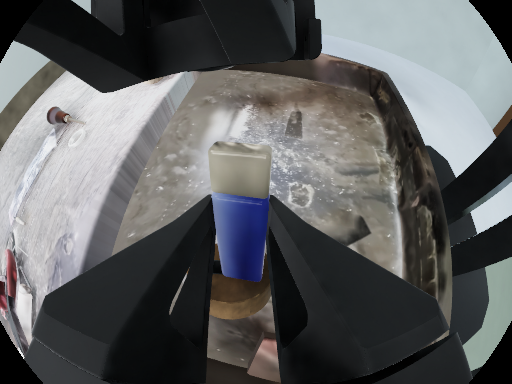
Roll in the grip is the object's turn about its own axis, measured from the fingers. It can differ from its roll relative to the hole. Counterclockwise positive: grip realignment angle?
+11.8°

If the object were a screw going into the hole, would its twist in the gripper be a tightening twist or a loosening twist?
It would be a tightening twist of 11.8 degrees.

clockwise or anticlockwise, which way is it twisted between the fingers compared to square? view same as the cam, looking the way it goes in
clockwise

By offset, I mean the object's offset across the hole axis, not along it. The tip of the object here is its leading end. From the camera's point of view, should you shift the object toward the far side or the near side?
The far side

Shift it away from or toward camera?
Away

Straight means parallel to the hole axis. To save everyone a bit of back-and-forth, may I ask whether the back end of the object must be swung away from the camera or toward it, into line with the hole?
Away

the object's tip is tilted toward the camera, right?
no

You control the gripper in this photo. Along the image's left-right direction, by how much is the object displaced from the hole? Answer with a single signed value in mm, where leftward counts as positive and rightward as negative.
-7.5 mm

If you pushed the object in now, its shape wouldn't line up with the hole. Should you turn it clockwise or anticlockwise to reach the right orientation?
Turn it anticlockwise.

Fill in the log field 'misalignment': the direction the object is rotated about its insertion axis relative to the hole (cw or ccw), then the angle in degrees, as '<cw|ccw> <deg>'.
cw 11.0

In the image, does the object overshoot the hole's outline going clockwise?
Yes.
